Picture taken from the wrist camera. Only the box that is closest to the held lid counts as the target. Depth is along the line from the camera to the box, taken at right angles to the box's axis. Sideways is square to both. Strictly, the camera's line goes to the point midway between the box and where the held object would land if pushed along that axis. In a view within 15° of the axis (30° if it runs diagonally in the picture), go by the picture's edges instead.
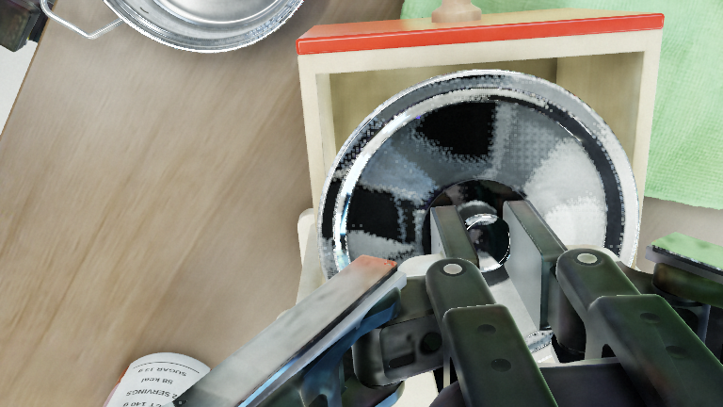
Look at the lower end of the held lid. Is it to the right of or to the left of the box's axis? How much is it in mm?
1.2 mm left

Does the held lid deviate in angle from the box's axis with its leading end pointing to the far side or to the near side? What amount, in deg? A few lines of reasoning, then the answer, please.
If it were straight, the held lid would be seen about 27° from end-on
It's seen about 21° from end-on
Its tail end leans 27 - 21 = 6° to the near side, so its leading end points to the far side
=> 6 degrees to the far side

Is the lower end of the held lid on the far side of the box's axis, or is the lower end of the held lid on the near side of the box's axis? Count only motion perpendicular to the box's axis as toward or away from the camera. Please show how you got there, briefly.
Leading end at [475, 231], box at [478, 228]
Gap along the axis ≈ 18.6 mm
Pushed straight in, it lands at [464, 209]
Its miss has a component of 23.0 px to the near side
Scale that way ≈ 2.64 px/mm
Offset = 23.0 / 2.64 = 8.7 mm
=> near side
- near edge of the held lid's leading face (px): [413, 109]
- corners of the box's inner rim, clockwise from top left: [314, 73], [645, 50], [611, 354], [343, 371]
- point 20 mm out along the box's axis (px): [491, 253]
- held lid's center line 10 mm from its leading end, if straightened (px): [482, 245]
